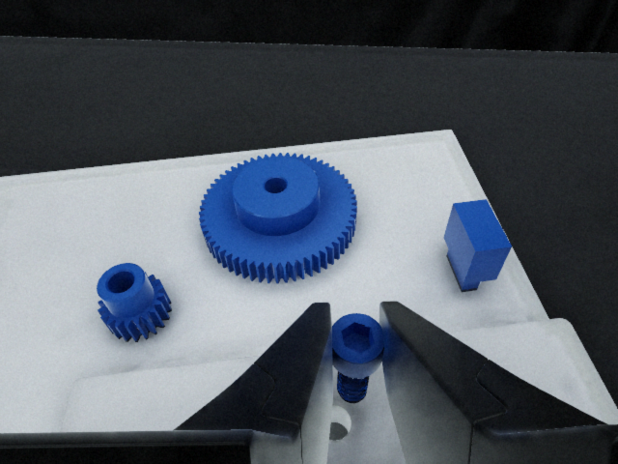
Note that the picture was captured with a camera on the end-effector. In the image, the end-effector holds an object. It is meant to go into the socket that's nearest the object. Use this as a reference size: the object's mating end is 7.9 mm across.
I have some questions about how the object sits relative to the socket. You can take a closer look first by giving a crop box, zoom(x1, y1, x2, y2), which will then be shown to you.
zoom(270, 314, 420, 464)
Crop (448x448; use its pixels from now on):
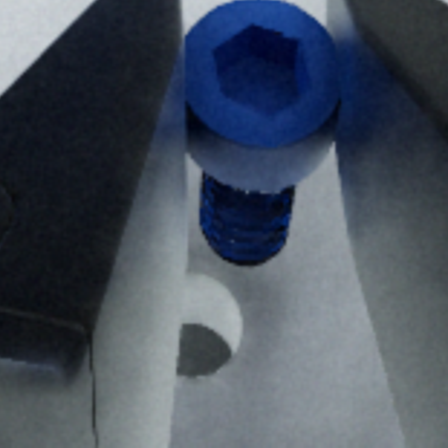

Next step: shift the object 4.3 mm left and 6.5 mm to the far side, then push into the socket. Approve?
Not yet. That move goes the wrong way. Move the object 4.3 mm left and 6.5 mm to the near side. Then push it straight in.

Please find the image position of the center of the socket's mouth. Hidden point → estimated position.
[191, 323]

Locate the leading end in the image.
[244, 222]

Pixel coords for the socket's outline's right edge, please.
[241, 327]

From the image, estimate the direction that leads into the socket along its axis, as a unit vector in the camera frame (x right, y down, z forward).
[0.04, 0.65, 0.76]

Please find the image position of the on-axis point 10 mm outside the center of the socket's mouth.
[191, 283]

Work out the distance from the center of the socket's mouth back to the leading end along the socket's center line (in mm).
8.0 mm

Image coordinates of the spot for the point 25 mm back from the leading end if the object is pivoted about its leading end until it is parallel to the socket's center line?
[254, 90]

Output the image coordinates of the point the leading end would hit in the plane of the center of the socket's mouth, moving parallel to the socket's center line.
[241, 256]
